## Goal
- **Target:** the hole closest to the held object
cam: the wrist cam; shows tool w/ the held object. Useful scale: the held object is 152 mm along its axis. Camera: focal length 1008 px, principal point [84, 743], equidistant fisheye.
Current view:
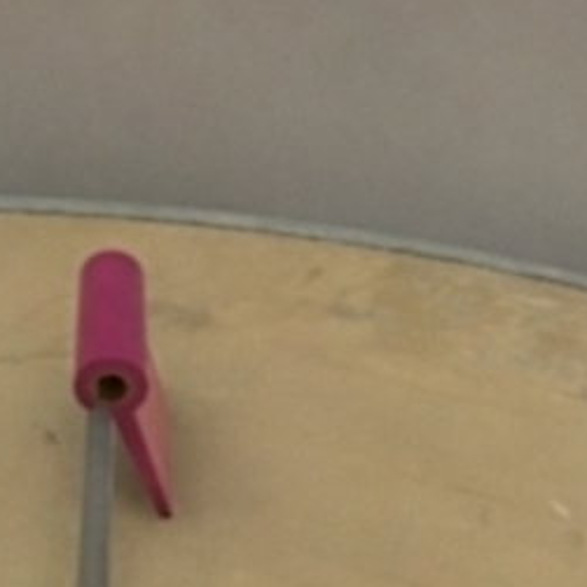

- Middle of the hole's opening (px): [111, 388]
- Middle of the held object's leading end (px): [100, 405]
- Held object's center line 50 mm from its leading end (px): [94, 561]
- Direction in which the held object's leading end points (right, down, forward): [0.03, -0.83, 0.55]
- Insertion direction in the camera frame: [0.02, -0.83, 0.56]
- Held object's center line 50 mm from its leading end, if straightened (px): [97, 560]
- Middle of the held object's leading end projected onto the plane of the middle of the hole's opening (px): [100, 401]
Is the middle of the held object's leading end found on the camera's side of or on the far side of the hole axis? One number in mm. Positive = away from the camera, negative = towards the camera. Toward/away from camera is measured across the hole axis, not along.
+4
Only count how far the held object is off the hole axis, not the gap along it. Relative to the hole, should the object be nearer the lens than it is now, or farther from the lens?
Nearer
